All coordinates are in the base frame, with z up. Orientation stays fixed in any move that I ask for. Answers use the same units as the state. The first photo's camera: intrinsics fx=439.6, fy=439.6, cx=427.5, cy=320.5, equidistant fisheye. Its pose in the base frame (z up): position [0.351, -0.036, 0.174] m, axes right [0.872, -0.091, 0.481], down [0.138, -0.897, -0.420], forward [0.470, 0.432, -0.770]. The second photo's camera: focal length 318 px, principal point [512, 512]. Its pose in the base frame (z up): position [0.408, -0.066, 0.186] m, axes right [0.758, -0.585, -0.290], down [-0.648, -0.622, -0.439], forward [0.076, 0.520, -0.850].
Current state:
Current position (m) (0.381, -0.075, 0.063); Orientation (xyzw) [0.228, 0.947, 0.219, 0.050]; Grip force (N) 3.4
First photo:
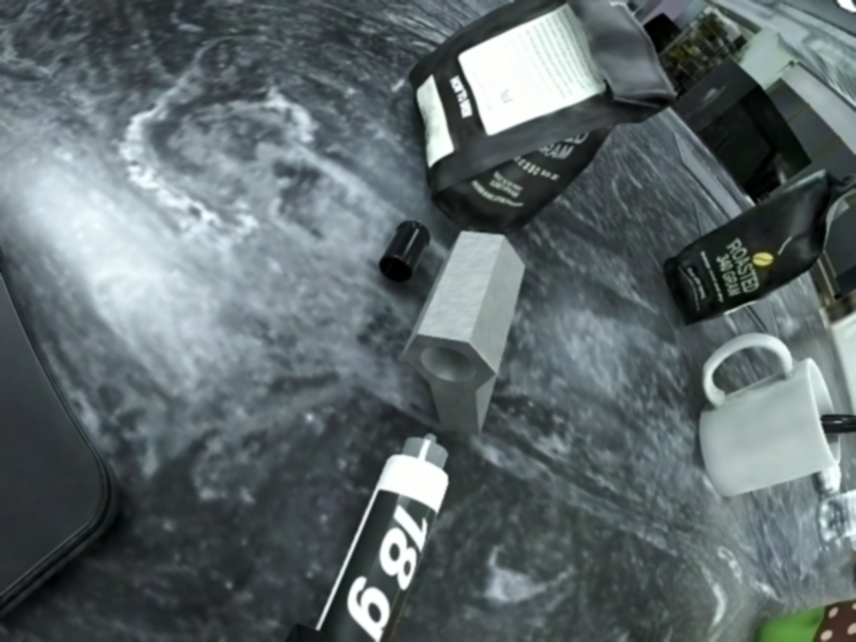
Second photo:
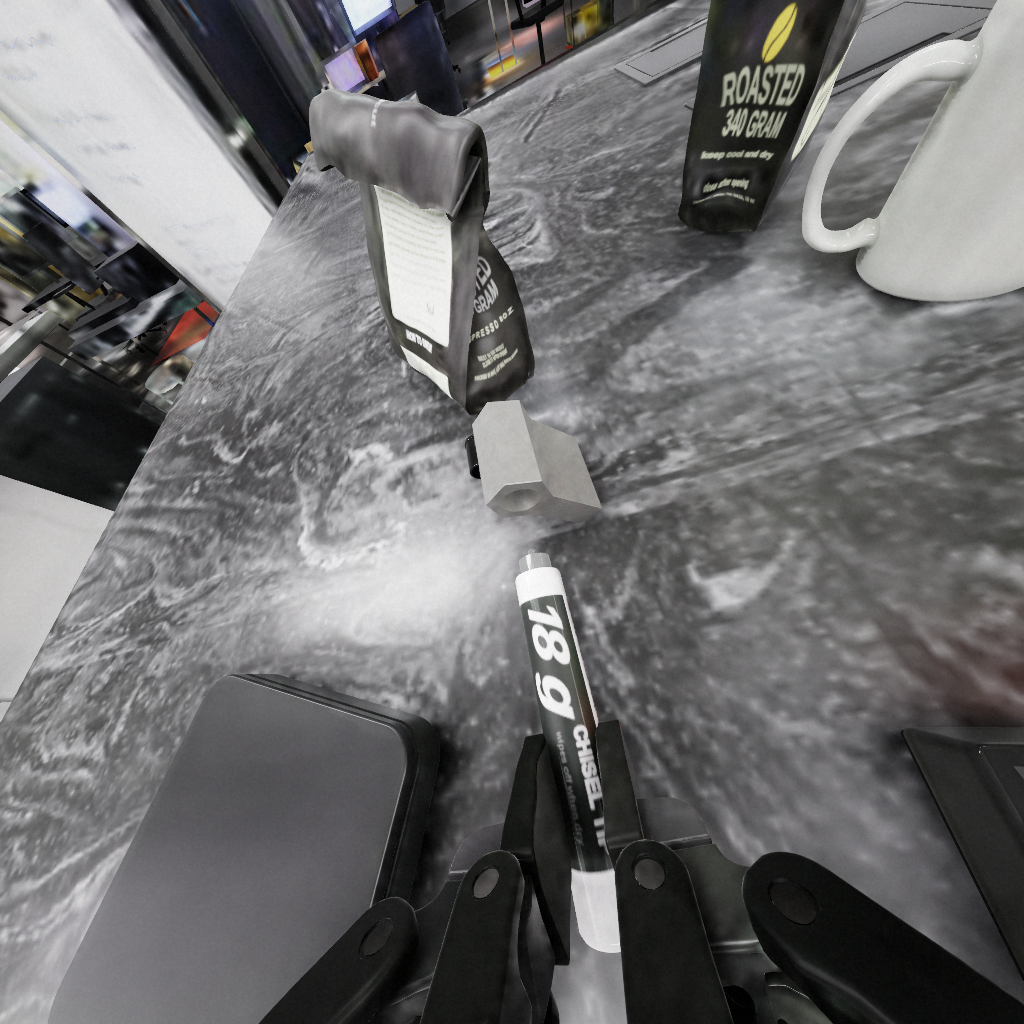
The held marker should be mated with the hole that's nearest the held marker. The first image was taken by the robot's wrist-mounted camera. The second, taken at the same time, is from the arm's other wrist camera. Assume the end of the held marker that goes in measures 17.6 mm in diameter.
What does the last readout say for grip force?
3.4 N
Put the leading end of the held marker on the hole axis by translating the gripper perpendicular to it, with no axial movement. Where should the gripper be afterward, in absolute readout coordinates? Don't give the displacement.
(0.380, -0.075, 0.058)
